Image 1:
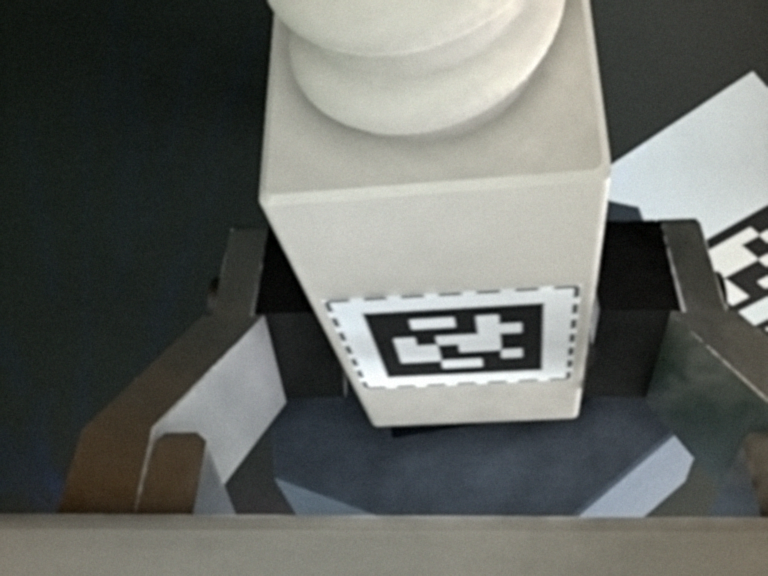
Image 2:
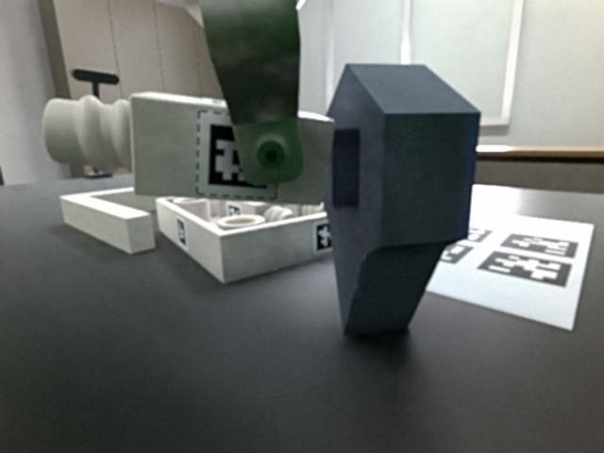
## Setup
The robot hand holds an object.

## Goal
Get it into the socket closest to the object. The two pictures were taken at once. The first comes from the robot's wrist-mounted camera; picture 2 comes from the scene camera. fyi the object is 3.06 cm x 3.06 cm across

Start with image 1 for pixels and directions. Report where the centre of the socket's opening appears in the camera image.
(468, 331)
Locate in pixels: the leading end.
(469, 329)
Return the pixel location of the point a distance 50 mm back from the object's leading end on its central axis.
(439, 133)
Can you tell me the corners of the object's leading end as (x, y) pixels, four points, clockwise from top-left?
(374, 251), (560, 238), (578, 419), (372, 427)
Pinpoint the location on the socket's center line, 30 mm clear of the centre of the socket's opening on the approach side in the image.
(456, 219)
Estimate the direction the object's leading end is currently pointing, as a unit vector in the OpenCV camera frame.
[0.15, 0.45, 0.88]
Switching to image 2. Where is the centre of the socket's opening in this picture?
(344, 172)
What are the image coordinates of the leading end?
(318, 157)
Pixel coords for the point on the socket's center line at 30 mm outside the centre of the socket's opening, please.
(268, 176)
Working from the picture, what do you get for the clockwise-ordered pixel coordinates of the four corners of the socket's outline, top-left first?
(331, 129), (360, 126), (358, 224), (332, 206)
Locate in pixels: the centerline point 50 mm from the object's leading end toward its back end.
(180, 143)
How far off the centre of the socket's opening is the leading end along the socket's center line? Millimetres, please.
11 mm
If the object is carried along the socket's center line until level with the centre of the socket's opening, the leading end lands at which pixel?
(344, 156)
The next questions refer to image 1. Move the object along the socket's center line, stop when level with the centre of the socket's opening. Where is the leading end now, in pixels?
(473, 363)
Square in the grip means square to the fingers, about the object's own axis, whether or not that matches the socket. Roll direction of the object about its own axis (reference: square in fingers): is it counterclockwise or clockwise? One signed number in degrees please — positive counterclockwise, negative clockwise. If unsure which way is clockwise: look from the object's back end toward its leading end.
1
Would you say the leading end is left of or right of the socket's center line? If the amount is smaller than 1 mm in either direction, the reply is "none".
none
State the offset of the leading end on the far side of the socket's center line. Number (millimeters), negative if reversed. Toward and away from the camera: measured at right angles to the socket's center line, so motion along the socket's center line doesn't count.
-6
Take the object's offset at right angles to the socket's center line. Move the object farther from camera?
Yes
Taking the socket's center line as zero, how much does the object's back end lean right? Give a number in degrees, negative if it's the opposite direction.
-1
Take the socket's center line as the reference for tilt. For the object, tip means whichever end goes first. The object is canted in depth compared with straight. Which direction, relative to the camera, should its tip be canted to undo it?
Toward the camera
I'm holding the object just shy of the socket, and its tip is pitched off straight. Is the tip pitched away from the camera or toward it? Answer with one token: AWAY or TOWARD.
AWAY
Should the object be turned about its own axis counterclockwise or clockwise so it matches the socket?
Counterclockwise
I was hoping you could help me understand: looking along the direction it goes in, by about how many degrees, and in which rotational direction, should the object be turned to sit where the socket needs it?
8° counterclockwise
